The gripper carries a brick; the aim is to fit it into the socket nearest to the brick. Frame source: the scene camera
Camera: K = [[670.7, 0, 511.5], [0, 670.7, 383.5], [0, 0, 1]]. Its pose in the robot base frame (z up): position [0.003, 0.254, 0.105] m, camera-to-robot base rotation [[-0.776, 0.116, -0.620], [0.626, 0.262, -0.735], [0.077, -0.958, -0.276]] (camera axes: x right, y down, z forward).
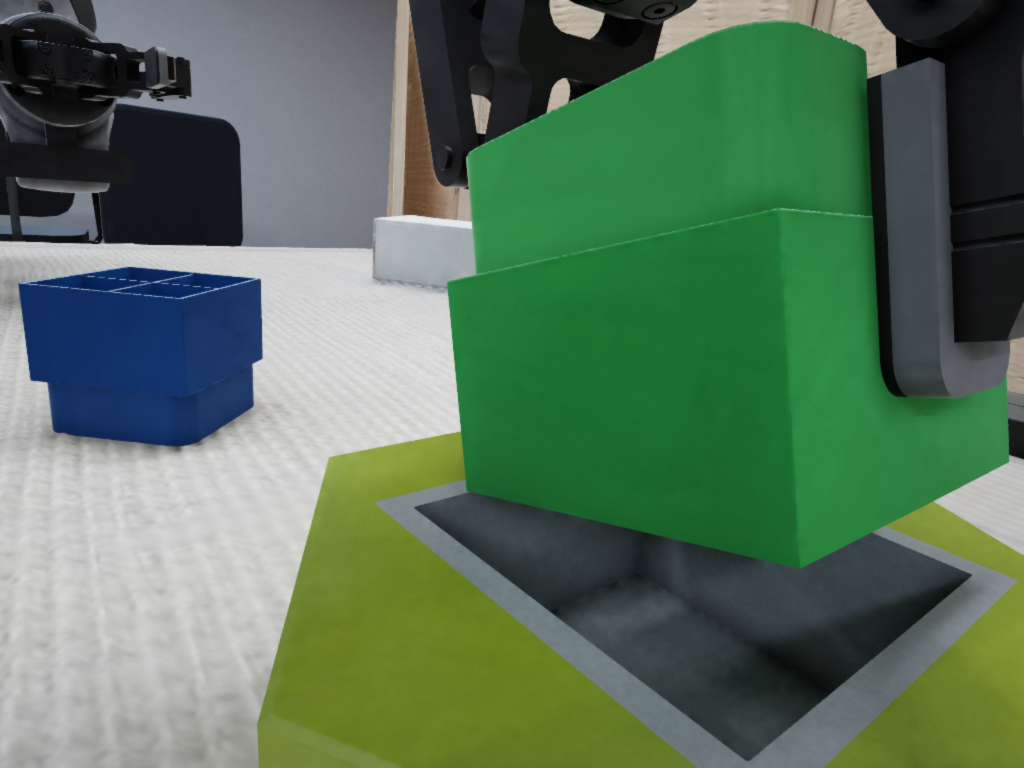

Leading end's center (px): (723, 476)
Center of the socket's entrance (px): (683, 539)
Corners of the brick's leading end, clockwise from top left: (465, 490), (689, 436), (1010, 461), (800, 569)
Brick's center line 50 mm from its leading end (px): (704, 174)
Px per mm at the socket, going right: 6.3
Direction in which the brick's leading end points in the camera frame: [0.08, 0.99, 0.07]
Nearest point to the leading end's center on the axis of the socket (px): (692, 483)
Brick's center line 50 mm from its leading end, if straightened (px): (778, 165)
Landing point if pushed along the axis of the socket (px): (713, 531)
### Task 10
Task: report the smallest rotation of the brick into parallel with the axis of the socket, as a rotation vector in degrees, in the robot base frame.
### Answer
[-15, 1, 0]
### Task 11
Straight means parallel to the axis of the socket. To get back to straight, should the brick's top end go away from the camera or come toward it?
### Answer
Toward
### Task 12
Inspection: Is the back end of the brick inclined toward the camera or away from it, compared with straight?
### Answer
The back end is inclined 9° away from the camera.
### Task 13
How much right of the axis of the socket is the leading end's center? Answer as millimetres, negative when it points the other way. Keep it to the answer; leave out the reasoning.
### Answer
5
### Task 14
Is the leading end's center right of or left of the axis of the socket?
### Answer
Right
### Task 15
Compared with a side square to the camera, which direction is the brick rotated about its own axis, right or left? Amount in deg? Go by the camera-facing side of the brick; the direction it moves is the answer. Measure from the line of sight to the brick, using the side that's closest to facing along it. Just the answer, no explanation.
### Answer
Left, 36°
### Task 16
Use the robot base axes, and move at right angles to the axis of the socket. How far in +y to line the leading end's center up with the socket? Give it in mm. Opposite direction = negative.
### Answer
-1
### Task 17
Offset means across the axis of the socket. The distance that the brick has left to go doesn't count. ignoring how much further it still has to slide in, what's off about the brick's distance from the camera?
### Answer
it's too far
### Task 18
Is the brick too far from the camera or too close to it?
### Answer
Too far from the camera, by 6 mm.
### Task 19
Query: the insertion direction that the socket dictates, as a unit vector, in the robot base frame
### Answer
[0.00, 0.00, -1.00]
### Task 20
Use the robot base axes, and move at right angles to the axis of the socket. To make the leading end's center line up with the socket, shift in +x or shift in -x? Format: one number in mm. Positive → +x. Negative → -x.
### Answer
7
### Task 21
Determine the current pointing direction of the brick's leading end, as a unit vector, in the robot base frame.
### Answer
[0.01, 0.26, -0.96]
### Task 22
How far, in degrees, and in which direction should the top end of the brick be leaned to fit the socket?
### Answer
13° to the right
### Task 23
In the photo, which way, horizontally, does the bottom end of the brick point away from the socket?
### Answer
Right
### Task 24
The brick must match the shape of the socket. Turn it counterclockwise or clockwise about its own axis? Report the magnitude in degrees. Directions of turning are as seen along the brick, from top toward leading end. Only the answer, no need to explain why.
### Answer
Counterclockwise, 1°
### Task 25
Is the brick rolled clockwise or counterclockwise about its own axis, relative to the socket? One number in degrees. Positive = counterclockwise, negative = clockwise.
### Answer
-1
